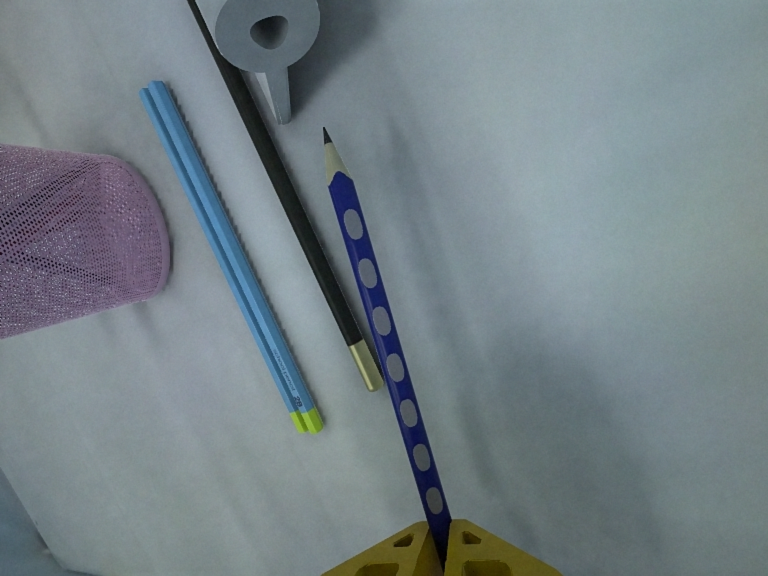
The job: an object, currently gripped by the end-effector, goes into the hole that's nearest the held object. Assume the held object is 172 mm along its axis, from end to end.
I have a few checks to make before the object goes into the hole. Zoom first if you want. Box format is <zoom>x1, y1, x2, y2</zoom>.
<zoom>150, 0, 450, 300</zoom>
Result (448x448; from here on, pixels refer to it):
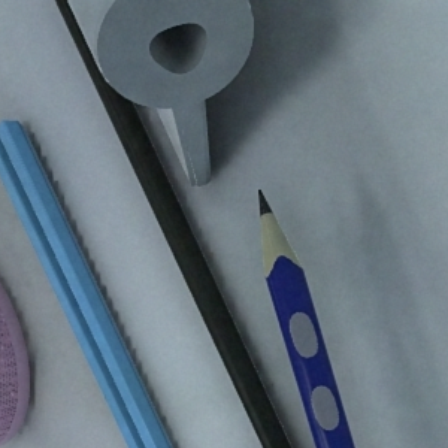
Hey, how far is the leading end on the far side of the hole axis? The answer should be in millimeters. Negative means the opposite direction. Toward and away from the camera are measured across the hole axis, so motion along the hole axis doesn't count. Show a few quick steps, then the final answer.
Leading end at x=259, y=190, hole at x=180, y=49
Gap along the axis ≈ 21.4 mm
Pushed straight in, it lands at x=209, y=77
Its miss has a component of 37.6 px to the far side
Scale that way ≈ 4.61 px/mm
Offset = 37.6 / 4.61 = 8.2 mm
Answer: 8.2
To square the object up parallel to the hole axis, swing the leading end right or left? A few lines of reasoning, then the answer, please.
Leading end at x=259, y=190
30 mm back along its center line: x=306, y=349
If it were straight, that would be at x=326, y=341
The difference has a component of 21.8 px left
At about 5.31 px/mm, that's 21.8 / 5.31 = 4.1 mm
Its rear end leans asin(4.1 / 30) = 8° that way, so its leading end points right
Answer: left
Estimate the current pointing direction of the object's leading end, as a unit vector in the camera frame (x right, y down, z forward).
[-0.28, -0.96, -0.08]
